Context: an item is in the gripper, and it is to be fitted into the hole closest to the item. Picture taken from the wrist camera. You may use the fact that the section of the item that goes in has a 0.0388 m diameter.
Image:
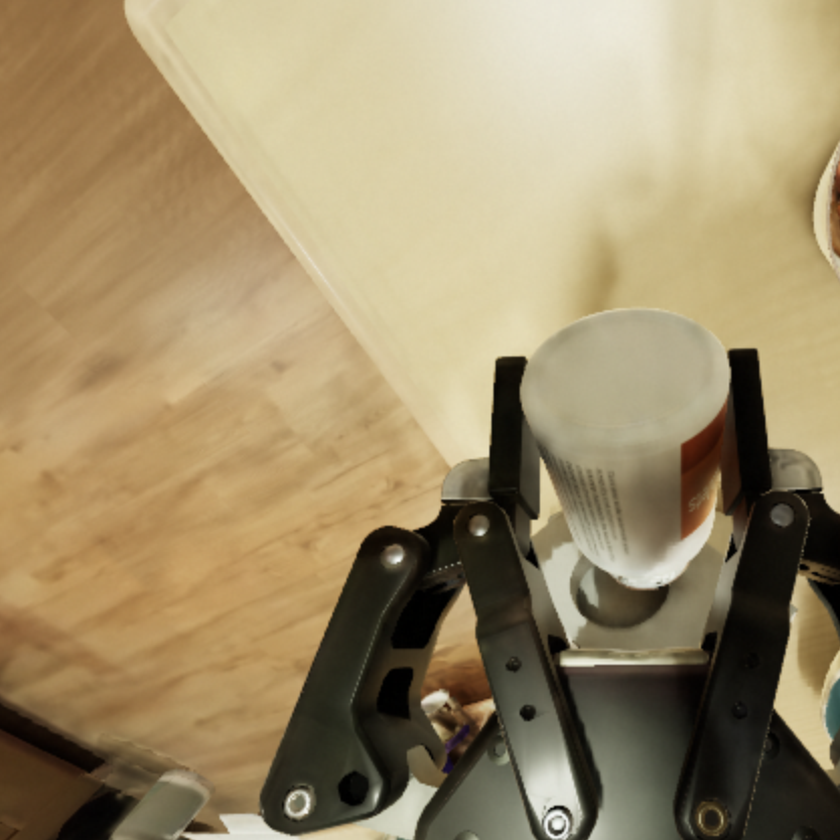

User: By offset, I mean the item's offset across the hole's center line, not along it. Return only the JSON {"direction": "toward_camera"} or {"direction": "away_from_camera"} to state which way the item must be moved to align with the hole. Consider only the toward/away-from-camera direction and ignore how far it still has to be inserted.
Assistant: {"direction": "toward_camera"}
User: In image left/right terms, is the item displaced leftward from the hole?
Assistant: No
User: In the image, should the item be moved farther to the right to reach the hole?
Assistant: No
